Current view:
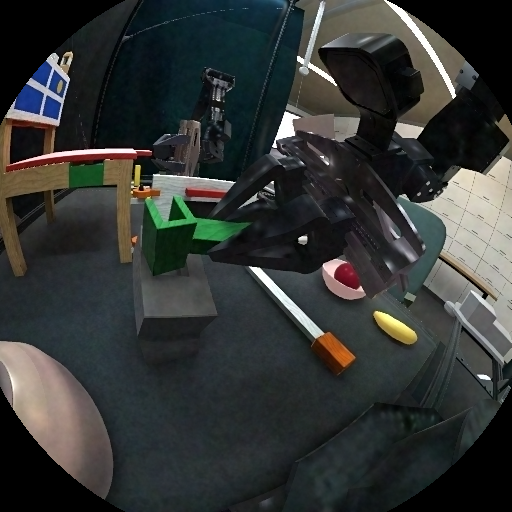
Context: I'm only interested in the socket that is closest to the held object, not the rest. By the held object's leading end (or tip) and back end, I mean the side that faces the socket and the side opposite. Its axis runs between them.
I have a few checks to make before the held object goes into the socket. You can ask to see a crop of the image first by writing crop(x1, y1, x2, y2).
crop(90, 190, 240, 340)
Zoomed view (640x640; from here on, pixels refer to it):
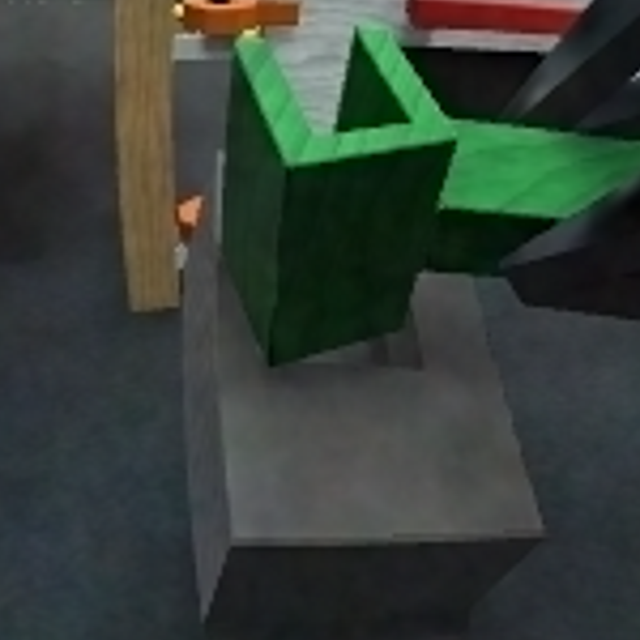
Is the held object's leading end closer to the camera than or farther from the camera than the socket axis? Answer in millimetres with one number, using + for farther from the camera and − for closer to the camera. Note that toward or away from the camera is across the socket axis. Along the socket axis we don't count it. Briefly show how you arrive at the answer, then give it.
Leading end at (305, 281), socket at (332, 281)
Gap along the axis ≈ 3.9 mm
Pushed straight in, it lands at (299, 296)
Its miss has a component of 28.0 px closer to the camera
Scale that way ≈ 4.36 px/mm
Offset = 28.0 / 4.36 = 6.4 mm
=> -6.4
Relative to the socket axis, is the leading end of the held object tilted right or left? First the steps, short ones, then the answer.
Leading end at (305, 281)
30 mm back along its center line: (326, 139)
If it were straight, that would be at (366, 144)
The difference has a component of 37.1 px left
At about 7.06 px/mm, that's 37.1 / 7.06 = 5.3 mm
Its back end leans asin(5.3 / 30) = 10° that way, so its leading end points right
=> right
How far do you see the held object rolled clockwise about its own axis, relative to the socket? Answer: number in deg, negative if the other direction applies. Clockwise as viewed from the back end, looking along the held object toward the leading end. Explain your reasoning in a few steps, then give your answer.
Across its leading end, its midline runs from (238, 298) to (368, 266)
Matched to the socket, that would run from (235, 282) to (373, 281)
So it's rolled about 16° counterclockwise
=> -16
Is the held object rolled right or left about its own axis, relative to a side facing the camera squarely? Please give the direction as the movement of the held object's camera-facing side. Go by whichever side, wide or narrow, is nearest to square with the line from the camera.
right
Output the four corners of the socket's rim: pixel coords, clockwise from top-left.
(250, 197), (395, 221), (425, 370), (257, 356)
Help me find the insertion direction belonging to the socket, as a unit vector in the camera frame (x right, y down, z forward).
[-0.57, 0.63, 0.52]
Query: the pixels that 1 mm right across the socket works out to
5.8
